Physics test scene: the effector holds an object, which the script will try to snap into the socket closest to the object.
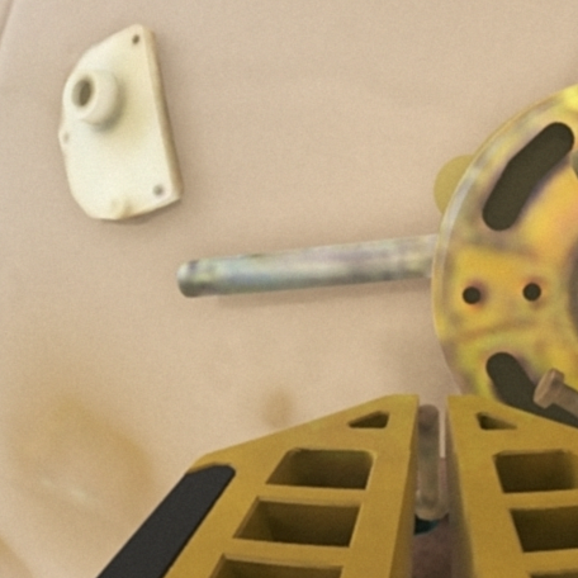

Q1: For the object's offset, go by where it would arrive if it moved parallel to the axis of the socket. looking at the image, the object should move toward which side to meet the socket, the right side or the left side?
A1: the left side

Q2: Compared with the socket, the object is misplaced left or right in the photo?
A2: Right

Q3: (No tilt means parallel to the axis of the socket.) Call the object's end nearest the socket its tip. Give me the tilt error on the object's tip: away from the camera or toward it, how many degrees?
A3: Away from the camera, 6°

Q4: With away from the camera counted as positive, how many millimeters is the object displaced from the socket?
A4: 1.8 mm
